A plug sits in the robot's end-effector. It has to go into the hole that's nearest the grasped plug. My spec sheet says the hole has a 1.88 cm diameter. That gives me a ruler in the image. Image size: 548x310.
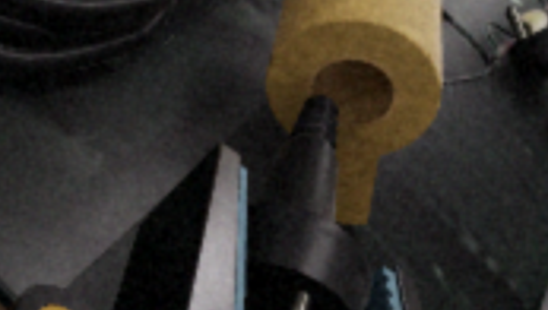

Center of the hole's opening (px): [352, 93]
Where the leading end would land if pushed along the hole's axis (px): [323, 97]
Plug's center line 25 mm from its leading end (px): [304, 174]
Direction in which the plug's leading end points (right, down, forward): [0.13, -0.61, 0.78]
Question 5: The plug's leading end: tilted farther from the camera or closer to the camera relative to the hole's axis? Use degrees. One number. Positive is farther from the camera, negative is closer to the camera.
1
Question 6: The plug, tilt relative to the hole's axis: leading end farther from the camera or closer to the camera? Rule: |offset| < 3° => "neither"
neither
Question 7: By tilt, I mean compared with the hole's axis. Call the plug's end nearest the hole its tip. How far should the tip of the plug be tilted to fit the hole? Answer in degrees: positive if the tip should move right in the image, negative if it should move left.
-3°
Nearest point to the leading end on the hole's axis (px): [352, 98]
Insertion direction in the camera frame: [0.08, -0.63, 0.77]
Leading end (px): [322, 102]
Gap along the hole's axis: 1.9 mm
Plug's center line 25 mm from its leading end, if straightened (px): [310, 177]
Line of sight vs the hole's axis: 38°
